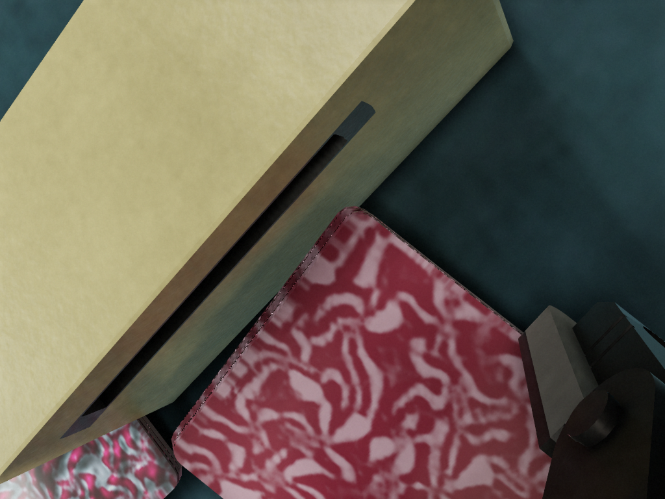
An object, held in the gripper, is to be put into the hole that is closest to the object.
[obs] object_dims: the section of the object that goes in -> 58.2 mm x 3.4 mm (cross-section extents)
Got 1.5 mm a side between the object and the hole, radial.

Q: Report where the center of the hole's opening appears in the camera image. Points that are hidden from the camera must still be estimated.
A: [206, 287]
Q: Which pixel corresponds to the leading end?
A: [248, 330]
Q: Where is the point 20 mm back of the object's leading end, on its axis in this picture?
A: [340, 403]
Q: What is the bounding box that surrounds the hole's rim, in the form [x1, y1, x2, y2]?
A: [79, 133, 349, 418]
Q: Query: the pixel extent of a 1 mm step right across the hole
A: 6.8
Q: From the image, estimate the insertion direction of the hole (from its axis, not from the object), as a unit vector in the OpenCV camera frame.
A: [-0.66, -0.72, 0.21]
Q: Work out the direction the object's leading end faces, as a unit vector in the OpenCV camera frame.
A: [-0.79, -0.62, 0.03]
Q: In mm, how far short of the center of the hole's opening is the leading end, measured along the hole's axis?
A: 6 mm
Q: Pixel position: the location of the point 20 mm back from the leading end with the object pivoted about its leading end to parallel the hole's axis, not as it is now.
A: [325, 420]
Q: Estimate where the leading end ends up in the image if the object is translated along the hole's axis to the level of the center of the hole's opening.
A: [225, 303]
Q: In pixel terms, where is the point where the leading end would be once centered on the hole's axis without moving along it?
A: [232, 317]
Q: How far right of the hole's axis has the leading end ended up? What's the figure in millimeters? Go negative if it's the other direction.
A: 1
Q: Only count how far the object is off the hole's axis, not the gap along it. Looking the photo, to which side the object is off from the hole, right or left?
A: Right
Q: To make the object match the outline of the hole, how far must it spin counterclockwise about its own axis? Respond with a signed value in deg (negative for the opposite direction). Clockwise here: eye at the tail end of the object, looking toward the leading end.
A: -1
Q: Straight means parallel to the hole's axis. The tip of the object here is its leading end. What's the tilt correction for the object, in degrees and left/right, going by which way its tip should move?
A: 11° right
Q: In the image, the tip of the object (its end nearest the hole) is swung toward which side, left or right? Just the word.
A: left
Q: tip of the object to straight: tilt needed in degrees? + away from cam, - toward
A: +8°
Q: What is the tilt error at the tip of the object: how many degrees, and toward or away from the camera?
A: 8° toward the camera
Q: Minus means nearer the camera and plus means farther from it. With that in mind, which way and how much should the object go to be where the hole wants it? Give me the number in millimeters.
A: -15 mm
